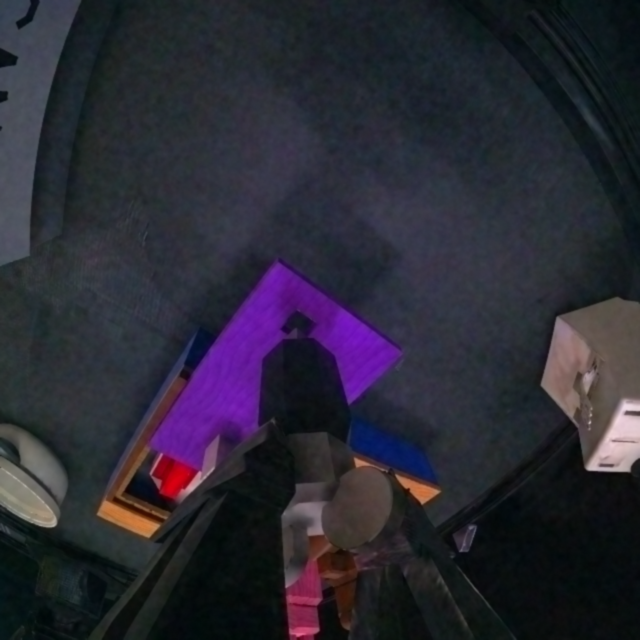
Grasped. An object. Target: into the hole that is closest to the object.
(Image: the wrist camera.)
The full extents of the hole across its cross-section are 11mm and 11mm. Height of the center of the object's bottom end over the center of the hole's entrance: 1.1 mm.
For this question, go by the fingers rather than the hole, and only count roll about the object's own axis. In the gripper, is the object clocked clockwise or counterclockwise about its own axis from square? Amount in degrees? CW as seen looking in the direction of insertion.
5 degrees clockwise
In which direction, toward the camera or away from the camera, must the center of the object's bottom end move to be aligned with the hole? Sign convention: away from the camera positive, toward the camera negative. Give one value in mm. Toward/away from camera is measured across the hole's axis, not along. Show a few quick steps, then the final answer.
Leading end at (296, 337), hole at (299, 327)
Gap along the axis ≈ 1.1 mm
Pushed straight in, it lands at (296, 336)
Its miss has a component of 8.9 px away from the camera
Scale that way ≈ 2.02 px/mm
Offset = 8.9 / 2.02 = 4.4 mm
Answer: -4.4
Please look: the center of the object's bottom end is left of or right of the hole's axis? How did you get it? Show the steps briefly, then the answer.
Leading end at (296, 337), hole at (299, 327)
Gap along the axis ≈ 1.1 mm
Pushed straight in, it lands at (296, 336)
Its miss has a component of 4.1 px left
Scale that way ≈ 2.32 px/mm
Offset = 4.1 / 2.32 = 1.8 mm
Answer: left
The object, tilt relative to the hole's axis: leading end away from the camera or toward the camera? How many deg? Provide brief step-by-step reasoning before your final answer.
Leading end at (296, 337)
50 mm back along its center line: (303, 416)
If it were straight, that would be at (303, 420)
The difference has a component of 3.5 px toward the camera
At about 2.31 px/mm, that's 3.5 / 2.31 = 1.5 mm
Its back end leans asin(1.5 / 50) = 2° that way, so its leading end points away from the camera
Answer: 2 degrees away
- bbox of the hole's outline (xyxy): [280, 309, 318, 343]
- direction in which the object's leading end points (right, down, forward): [-0.11, -0.43, 0.90]
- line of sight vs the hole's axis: 29 degrees
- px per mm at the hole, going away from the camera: 2.1
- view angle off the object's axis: 29 degrees
